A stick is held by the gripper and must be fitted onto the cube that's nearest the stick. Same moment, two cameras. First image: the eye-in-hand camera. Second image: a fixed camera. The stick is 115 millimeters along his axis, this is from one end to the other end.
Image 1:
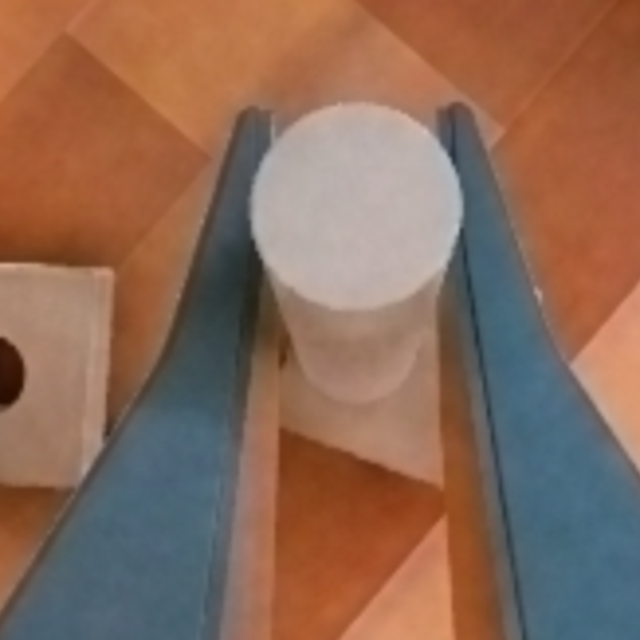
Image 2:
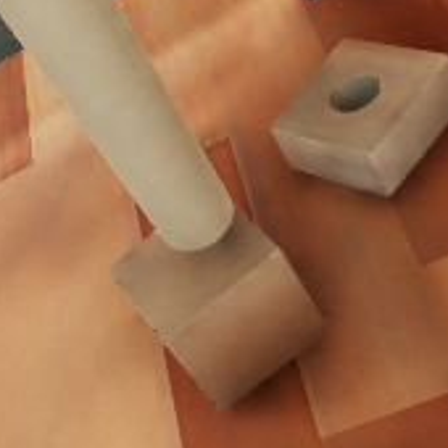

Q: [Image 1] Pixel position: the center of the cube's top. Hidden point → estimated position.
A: (402, 357)

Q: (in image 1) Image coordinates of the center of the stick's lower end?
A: (357, 341)

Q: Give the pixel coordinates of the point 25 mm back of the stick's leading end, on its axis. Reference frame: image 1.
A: (354, 320)

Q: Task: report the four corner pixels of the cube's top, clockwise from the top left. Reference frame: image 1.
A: (336, 216), (544, 294), (469, 500), (260, 421)

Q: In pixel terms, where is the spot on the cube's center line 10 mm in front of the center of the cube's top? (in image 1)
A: (399, 363)

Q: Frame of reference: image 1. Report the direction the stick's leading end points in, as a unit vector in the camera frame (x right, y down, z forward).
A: [-0.04, 0.27, 0.96]

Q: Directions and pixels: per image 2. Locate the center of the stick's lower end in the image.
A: (196, 218)

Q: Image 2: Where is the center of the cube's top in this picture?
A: (188, 259)

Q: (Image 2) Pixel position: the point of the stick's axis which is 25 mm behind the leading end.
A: (151, 145)

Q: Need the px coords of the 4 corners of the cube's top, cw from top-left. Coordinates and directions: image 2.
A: (105, 268), (211, 182), (282, 248), (163, 342)

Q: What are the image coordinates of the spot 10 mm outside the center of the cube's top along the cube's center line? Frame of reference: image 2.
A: (167, 230)

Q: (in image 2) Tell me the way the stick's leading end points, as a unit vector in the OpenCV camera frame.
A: [0.47, 0.40, 0.79]

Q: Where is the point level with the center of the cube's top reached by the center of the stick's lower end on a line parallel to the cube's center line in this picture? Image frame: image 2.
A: (212, 242)

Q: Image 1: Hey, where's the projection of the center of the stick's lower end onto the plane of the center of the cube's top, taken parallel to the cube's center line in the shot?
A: (361, 338)

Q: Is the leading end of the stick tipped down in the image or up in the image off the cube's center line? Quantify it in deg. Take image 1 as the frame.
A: 9° down

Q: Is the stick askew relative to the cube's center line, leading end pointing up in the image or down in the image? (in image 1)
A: Down

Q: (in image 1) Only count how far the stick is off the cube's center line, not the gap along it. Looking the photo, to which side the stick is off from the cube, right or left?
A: Left

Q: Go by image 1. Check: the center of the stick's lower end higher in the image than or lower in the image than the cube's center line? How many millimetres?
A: 3 mm higher

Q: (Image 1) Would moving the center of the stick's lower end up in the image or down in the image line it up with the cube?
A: Down

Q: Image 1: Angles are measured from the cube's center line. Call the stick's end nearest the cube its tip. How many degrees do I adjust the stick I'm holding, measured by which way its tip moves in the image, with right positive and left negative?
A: 3°

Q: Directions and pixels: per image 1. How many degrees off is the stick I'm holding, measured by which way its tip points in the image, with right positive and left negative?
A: -3°

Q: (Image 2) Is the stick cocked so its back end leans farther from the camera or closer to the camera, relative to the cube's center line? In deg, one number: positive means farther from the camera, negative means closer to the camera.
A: -10
